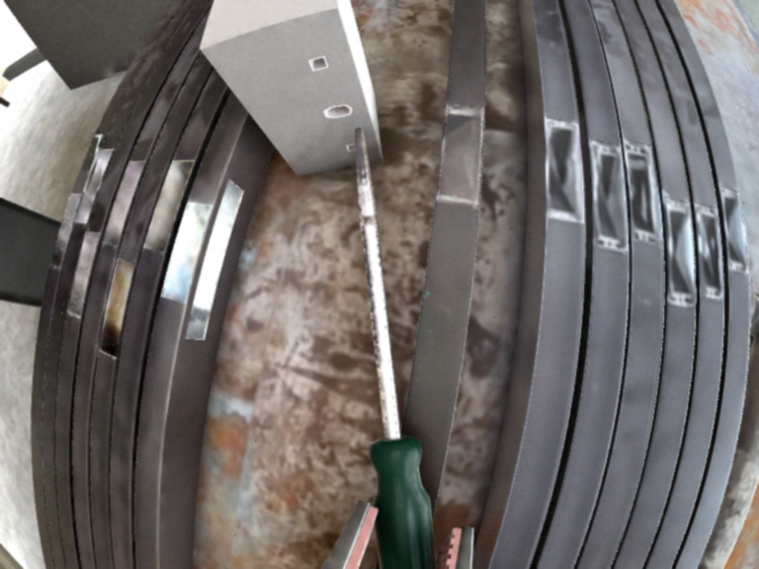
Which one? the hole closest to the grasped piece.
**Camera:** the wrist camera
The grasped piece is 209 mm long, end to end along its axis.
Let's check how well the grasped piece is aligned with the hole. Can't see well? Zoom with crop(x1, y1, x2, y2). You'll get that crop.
crop(310, 80, 410, 180)
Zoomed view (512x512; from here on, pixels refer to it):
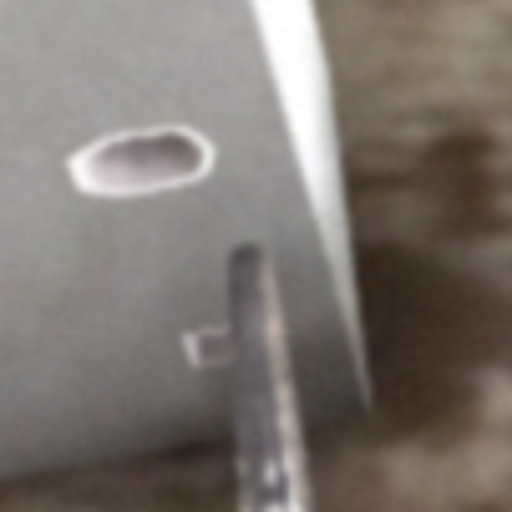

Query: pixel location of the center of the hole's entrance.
(143, 162)

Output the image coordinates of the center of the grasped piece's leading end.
(248, 246)

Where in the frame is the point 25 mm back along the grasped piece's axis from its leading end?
(275, 496)

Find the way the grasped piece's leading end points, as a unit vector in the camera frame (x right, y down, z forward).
[-0.11, -0.97, 0.22]

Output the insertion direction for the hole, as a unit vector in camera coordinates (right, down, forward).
[-0.10, -0.98, 0.19]

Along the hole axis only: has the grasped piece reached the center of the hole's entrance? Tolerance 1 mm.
no

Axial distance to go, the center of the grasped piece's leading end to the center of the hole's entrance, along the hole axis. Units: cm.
0.9 cm

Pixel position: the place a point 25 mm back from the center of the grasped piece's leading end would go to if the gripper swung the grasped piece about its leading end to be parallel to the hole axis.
(272, 501)

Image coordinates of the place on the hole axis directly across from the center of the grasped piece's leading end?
(147, 240)

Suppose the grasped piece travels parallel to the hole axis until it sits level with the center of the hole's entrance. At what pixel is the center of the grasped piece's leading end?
(241, 169)

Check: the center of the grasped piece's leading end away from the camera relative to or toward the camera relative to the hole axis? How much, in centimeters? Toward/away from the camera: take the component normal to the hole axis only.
away, 0.2 cm

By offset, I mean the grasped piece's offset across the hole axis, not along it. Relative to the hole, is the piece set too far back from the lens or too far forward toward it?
Too far back from the lens, 2 mm.
